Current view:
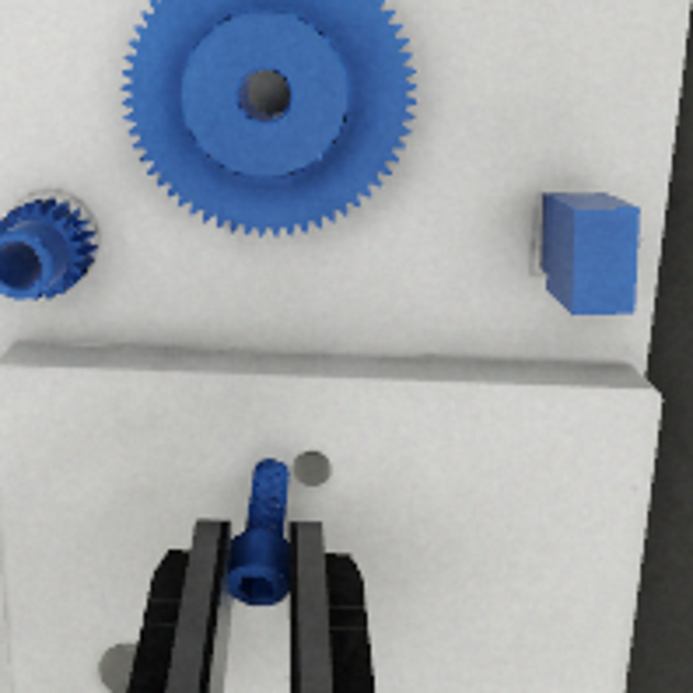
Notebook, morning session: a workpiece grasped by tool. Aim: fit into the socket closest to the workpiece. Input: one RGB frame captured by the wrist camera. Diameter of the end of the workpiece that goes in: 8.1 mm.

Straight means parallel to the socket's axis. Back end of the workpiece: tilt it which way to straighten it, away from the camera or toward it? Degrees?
Toward the camera, 17°
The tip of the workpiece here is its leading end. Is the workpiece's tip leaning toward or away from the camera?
It's leaning toward the camera.
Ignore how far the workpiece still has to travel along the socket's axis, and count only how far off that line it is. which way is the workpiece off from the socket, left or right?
left
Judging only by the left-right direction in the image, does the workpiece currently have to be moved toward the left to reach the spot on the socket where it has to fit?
No
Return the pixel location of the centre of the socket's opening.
[311, 468]
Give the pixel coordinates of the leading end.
[271, 469]
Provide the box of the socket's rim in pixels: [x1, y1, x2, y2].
[292, 451, 331, 486]
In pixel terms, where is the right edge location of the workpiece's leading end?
[290, 471]
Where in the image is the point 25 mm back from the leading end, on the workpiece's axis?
[259, 570]
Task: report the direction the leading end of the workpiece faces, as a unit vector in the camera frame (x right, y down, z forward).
[0.10, -0.47, 0.87]
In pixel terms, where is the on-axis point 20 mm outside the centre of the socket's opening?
[311, 523]
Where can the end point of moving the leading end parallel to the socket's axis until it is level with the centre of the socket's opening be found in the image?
[272, 464]
